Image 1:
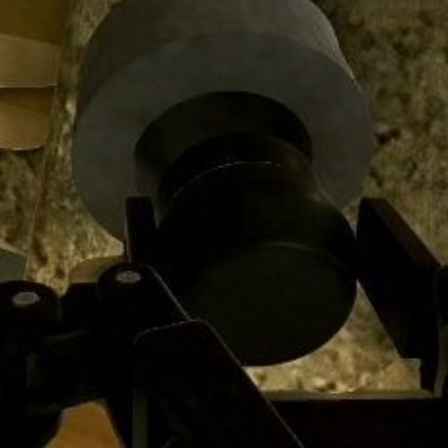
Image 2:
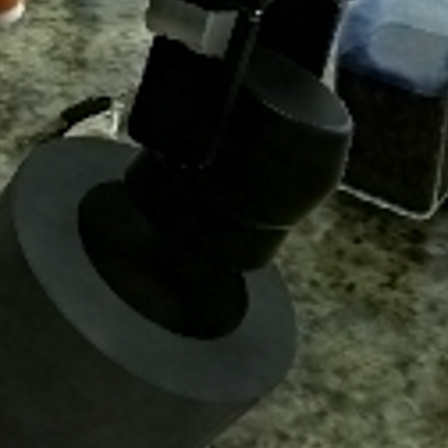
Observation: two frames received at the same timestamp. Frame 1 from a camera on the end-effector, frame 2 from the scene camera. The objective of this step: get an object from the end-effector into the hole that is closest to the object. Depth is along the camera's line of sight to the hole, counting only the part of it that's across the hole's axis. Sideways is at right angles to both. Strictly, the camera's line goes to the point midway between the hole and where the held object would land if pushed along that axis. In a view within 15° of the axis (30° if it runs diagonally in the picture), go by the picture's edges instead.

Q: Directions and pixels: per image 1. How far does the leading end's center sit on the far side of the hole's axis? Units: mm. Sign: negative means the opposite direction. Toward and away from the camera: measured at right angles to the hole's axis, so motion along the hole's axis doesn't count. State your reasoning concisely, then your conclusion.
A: Image 1: leading end at (237, 200), hole at (221, 165)
Image 2: leading end at (202, 209), hole at (165, 255)
Let g be the gap along the axis, d the offset away from image 1's camera, and s the offset to the right in image 1
s ≈ 2.5 mm
In image 1 it looks 10.8 mm out along the axis: 0.66 g + 0.75 d - 0.01 s = 10.8
In image 2 it looks -0.5 mm across the axis (right is positive): 1.0 d - 0.01 s = -0.5
Solving: g = 16.9 mm, d = -0.5 mm
Answer: -0.5
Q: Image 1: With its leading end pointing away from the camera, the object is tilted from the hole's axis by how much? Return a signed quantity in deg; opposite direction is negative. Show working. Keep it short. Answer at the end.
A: If it were straight, the object would be seen about 45° from end-on
It's seen about 38° from end-on
Its tail end leans 45 - 38 = 7° towards the camera, so its leading end points away from the camera
Answer: 7
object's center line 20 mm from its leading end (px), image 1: (248, 246)
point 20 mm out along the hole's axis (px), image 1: (230, 210)
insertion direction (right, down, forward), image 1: [-0.02, -0.60, 0.80]
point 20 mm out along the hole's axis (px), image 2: (207, 206)
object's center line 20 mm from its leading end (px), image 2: (239, 151)
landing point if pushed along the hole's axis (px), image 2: (167, 250)
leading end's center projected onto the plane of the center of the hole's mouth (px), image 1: (229, 163)
